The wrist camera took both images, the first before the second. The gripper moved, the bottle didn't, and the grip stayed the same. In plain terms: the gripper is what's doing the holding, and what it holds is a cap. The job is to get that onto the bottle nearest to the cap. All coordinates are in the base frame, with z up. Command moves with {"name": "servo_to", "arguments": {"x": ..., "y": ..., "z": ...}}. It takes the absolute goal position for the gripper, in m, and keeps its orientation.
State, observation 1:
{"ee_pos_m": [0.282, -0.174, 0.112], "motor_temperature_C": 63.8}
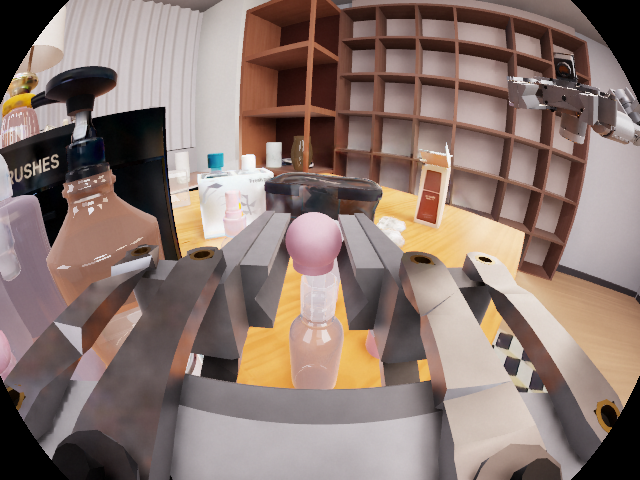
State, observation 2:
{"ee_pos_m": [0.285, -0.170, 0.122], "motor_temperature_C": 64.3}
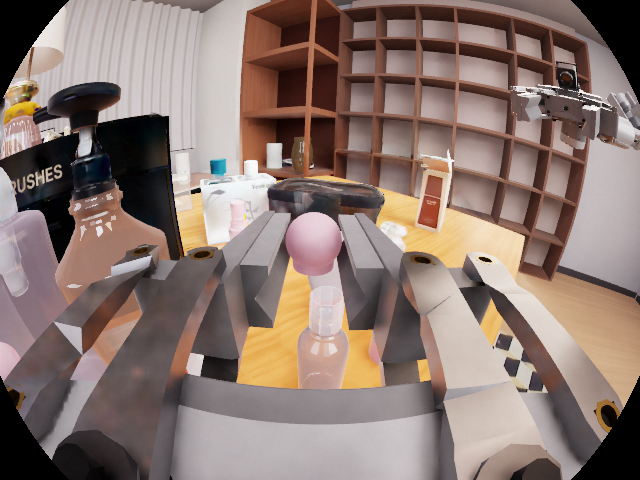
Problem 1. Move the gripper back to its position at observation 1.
{"name": "servo_to", "arguments": {"x": 0.282, "y": -0.174, "z": 0.112}}

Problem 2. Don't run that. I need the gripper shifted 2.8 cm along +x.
{"name": "servo_to", "arguments": {"x": 0.313, "y": -0.170, "z": 0.122}}

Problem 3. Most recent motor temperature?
64.3 C
